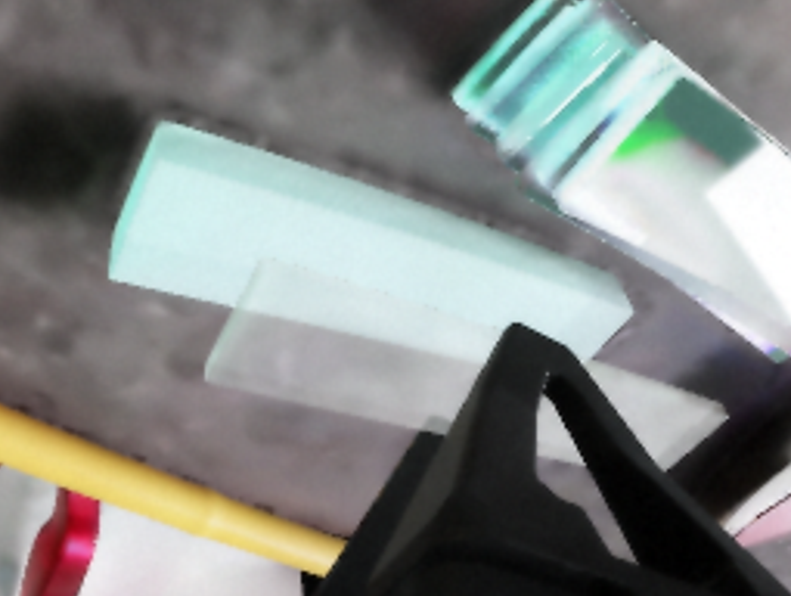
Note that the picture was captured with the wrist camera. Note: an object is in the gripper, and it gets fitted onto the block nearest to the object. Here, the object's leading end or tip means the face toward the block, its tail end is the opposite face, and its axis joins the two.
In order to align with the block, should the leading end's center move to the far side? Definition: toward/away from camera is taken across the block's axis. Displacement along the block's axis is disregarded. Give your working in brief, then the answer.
Leading end at (501, 384), block at (402, 293)
Gap along the axis ≈ 24.2 mm
Pushed straight on, it lands at (471, 303)
Its miss has a component of 32.1 px to the far side
Scale that way ≈ 3.08 px/mm
Offset = 32.1 / 3.08 = 10.4 mm
Answer: no

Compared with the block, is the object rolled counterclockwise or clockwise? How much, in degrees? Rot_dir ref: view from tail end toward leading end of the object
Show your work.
Across its leading end, its midline runs from (465, 424) to (541, 341)
Matched to the block, that would run from (465, 424) to (541, 341)
So it's rolled about 0°
Answer: 0 degrees

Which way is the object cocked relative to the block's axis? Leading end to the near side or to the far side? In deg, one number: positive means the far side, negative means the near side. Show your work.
Leading end at (501, 384)
10 mm back along its center line: (513, 422)
If it were straight, that would be at (515, 422)
The difference has a component of 0.8 px to the near side
At about 2.72 px/mm, that's 0.8 / 2.72 = 0.3 mm
Its tail end leans asin(0.3 / 10) = 2° that way, so its leading end points to the far side
Answer: 2

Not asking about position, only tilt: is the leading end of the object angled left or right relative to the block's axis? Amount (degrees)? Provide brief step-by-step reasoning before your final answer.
Leading end at (501, 384)
10 mm back along its center line: (513, 422)
If it were straight, that would be at (515, 422)
The difference has a component of 2.1 px left
At about 4.96 px/mm, that's 2.1 / 4.96 = 0.4 mm
Its tail end leans asin(0.4 / 10) = 2° that way, so its leading end points right
Answer: 2 degrees right
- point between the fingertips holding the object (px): (494, 384)
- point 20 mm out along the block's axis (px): (422, 361)
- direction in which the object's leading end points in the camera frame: [-0.24, -0.79, 0.57]
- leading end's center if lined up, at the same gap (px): (427, 377)
